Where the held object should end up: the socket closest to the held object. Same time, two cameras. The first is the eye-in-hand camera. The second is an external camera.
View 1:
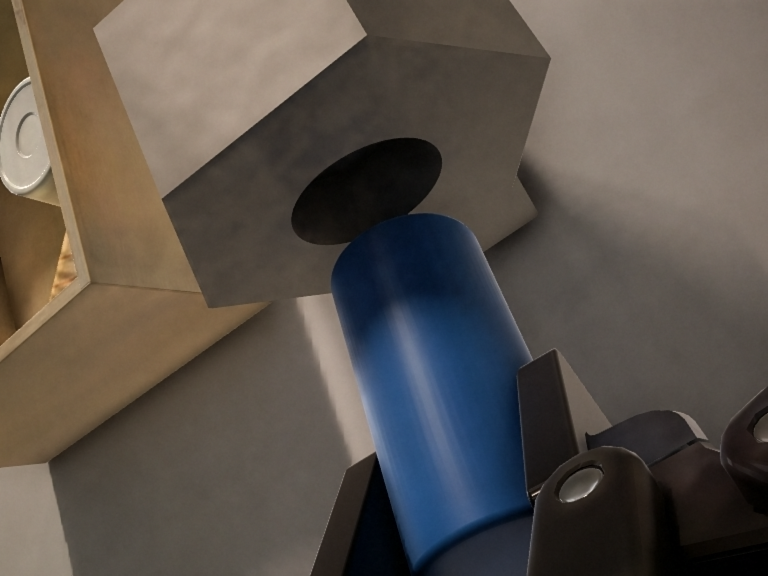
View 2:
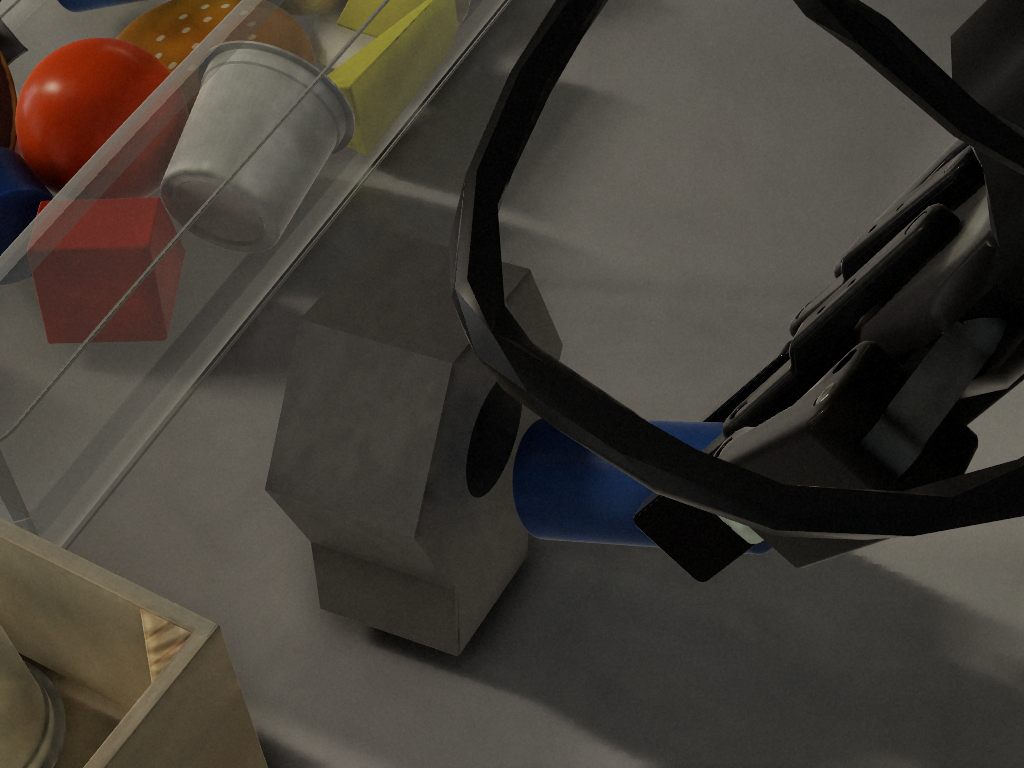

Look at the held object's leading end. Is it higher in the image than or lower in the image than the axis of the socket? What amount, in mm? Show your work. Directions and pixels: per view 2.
Leading end at (542, 477), socket at (494, 435)
Gap along the axis ≈ 13.4 mm
Pushed straight in, it lands at (490, 461)
Its miss has a component of 26.7 px down in the image
Scale that way ≈ 4.23 px/mm
Offset = 26.7 / 4.23 = 6.3 mm
Answer: Lower, 6.3 mm
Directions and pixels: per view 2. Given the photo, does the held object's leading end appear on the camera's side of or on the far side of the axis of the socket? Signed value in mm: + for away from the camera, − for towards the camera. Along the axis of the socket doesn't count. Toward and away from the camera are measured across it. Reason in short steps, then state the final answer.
View 2: leading end at (542, 477), socket at (494, 435)
View 1: leading end at (404, 267), socket at (368, 195)
Let g be the gap along the axis, d the offset away from view 2's camera, and s the offset downward in view 2
s ≈ 6.3 mm
In view 2 it looks 13.6 mm out along the axis: 0.94 g + 0.33 d = 13.6
In view 1 it looks -0.4 mm across the axis (right is positive): 0.89 d - 0.46 s = -0.4
Solving: g = 13.5 mm, d = 2.8 mm
Answer: 2.8
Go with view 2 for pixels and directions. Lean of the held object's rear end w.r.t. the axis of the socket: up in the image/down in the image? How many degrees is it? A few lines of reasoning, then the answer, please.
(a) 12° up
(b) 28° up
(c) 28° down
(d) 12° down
Leading end at (542, 477)
20 mm back along its center line: (617, 481)
If it were straight, that would be at (620, 501)
The difference has a component of 18.3 px up in the image
At about 4.34 px/mm, that's 18.3 / 4.34 = 4.2 mm
Its rear end leans asin(4.2 / 20) = 12° that way, so its leading end points down in the image
Answer: a
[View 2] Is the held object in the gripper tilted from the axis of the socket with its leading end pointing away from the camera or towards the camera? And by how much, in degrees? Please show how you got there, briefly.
If it were straight, the held object would be seen about 72° from end-on
It's seen about 59° from end-on
Its rear end leans 72 - 59 = 13° towards the camera, so its leading end points away from the camera
Answer: Away, 13°
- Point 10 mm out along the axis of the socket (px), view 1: (391, 237)
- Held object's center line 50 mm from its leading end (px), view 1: (494, 509)
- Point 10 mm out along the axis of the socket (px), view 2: (533, 446)
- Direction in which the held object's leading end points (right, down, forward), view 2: [-0.85, -0.02, 0.52]
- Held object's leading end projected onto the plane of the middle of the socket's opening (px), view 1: (374, 211)
